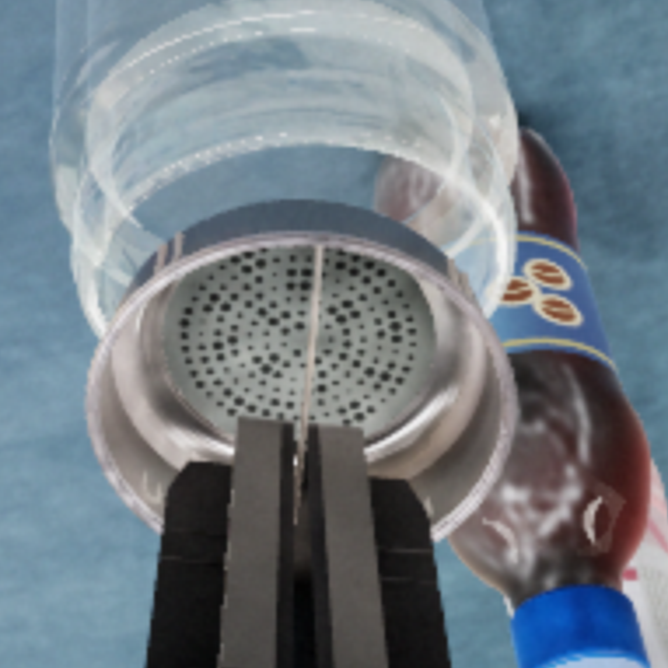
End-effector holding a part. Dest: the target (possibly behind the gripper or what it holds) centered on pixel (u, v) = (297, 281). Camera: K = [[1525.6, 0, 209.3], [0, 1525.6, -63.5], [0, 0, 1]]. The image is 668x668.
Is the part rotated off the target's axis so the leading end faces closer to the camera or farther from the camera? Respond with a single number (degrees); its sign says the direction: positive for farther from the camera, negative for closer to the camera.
17
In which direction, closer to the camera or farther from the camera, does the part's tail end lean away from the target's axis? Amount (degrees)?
Closer, 17 deg
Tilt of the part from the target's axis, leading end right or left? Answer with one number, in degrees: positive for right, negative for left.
3
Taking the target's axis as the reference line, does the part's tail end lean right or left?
Left
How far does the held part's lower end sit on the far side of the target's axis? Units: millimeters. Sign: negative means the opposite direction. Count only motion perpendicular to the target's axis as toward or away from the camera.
0
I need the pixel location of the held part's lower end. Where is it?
x=297, y=338
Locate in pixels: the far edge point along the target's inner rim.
x=311, y=393
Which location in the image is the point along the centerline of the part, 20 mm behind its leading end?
x=300, y=446
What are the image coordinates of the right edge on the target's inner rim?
x=493, y=258
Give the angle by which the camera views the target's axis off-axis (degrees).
53 deg
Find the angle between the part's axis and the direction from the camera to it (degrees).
38 deg
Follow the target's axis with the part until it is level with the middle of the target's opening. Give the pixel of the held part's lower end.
x=290, y=282
